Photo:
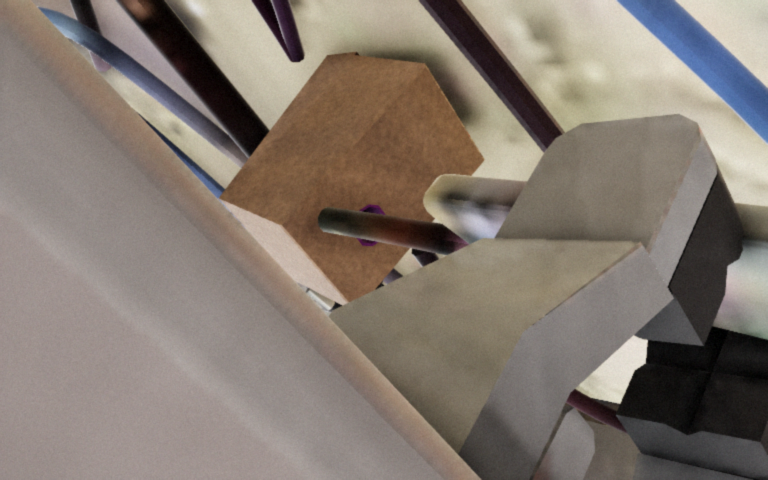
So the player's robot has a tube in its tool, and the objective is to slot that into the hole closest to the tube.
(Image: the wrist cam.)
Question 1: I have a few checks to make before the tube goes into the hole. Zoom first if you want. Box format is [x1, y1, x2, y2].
[140, 70, 380, 310]
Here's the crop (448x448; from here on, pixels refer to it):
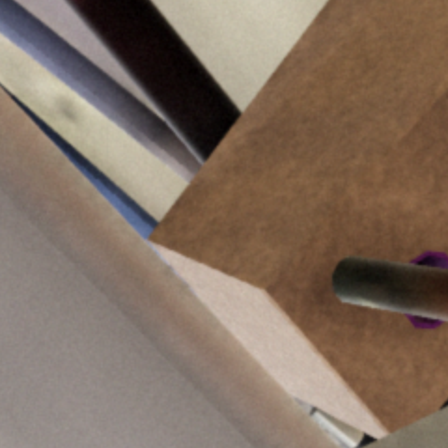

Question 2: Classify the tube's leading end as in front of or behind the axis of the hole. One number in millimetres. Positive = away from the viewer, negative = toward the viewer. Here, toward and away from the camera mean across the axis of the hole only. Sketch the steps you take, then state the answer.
Leading end at (350, 278), hole at (430, 290)
Gap along the axis ≈ 3.4 mm
Pushed straight in, it lands at (333, 272)
Its miss has a component of 97.2 px toward the viewer
Scale that way ≈ 7.24 px/mm
Offset = 97.2 / 7.24 = 13.4 mm
Answer: -13.4

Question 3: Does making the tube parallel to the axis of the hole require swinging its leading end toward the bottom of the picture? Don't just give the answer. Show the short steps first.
Leading end at (350, 278)
10 mm back along its center line: (405, 289)
If it were straight, that would be at (404, 299)
The difference has a component of 9.8 px toward the top of the picture
At about 9.84 px/mm, that's 9.8 / 9.84 = 1.0 mm
Its tail end leans asin(1.0 / 10) = 6° that way, so its leading end points toward the bottom of the picture
Answer: no

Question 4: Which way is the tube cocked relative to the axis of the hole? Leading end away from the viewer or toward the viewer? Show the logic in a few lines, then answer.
If it were straight, the tube would be seen about 36° from end-on
It's seen about 34° from end-on
Its tail end leans 36 - 34 = 2° toward the viewer, so its leading end points away from the viewer
Answer: away
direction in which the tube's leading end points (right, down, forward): [-0.60, -0.13, 0.79]
